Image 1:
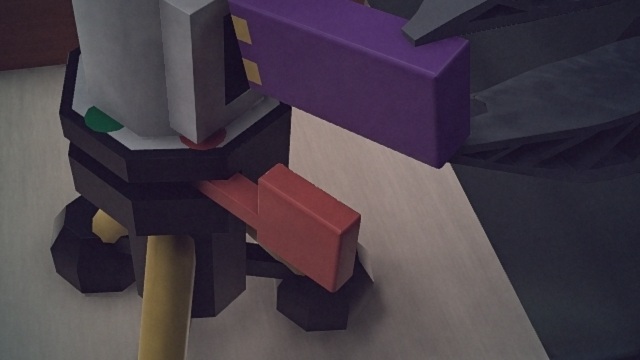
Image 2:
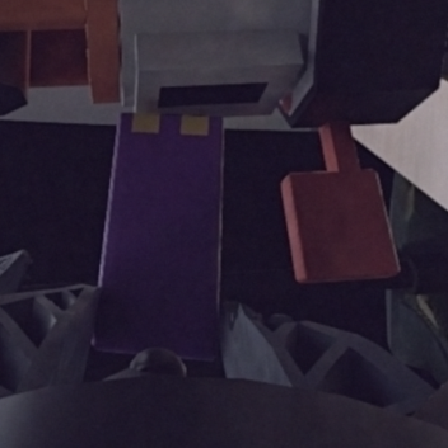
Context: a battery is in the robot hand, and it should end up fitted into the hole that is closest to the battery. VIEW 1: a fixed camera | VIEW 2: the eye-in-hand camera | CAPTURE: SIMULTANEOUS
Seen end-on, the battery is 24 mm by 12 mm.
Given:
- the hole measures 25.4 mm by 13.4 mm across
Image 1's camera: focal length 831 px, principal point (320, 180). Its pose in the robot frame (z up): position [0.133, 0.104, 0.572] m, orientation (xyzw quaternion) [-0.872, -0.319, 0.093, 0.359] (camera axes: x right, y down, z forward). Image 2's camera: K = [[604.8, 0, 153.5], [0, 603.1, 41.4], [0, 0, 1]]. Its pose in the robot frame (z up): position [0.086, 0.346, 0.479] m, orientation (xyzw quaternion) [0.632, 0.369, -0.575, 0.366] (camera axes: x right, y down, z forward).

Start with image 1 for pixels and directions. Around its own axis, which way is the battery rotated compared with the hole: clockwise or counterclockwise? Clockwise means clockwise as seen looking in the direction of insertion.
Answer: counterclockwise
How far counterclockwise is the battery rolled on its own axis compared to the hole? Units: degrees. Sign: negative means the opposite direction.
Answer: 8
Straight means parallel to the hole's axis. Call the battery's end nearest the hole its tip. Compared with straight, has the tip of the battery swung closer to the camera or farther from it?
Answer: farther
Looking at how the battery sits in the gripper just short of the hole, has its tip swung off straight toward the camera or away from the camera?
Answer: Its tip has swung 6° away from the camera.
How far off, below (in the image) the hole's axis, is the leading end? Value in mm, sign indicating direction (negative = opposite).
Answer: -4.8
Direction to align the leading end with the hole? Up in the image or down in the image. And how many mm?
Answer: down, 4.8 mm
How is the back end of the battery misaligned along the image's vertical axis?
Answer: Tilted up
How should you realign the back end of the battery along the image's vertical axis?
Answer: Tilt it down
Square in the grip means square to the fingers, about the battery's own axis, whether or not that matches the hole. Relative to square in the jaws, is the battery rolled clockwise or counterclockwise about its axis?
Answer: counterclockwise
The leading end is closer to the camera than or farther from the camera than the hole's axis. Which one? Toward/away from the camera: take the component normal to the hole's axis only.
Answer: closer
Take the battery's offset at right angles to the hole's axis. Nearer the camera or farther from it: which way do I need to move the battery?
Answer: Farther from it.
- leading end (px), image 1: (254, 30)
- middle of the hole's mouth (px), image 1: (244, 50)
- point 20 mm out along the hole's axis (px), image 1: (314, 90)
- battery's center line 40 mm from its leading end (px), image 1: (414, 92)
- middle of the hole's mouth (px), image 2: (211, 95)
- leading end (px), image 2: (172, 121)
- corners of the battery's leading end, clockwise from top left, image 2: (118, 109), (224, 114), (223, 133), (125, 128)
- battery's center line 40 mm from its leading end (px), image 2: (159, 306)
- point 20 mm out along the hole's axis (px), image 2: (221, 179)
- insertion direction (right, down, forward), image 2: [-0.07, -0.89, 0.46]
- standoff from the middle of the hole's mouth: 5.2 mm
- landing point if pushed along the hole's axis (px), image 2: (170, 101)
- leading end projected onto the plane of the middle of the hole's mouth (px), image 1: (236, 20)
